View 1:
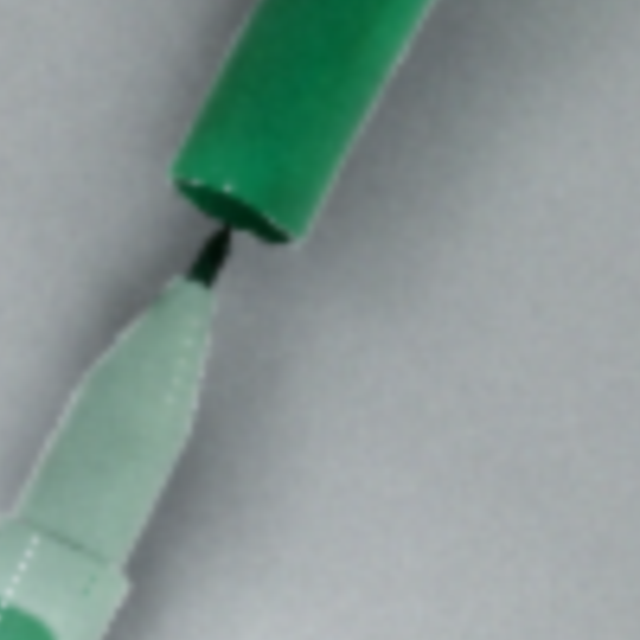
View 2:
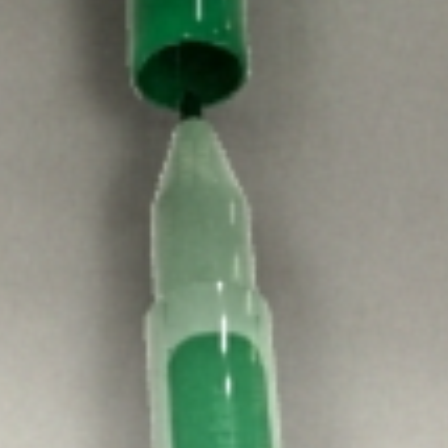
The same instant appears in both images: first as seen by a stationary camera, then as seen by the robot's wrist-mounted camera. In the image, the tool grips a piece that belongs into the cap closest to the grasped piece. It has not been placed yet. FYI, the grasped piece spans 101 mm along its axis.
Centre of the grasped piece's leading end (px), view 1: (231, 219)
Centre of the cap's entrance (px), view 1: (231, 212)
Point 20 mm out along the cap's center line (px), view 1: (95, 479)
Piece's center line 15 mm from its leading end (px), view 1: (129, 418)
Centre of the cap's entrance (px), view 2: (189, 75)
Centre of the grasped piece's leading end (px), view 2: (189, 83)
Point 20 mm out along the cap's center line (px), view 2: (199, 269)
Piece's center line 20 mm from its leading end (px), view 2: (203, 269)
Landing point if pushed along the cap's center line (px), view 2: (189, 81)
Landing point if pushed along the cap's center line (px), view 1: (233, 215)
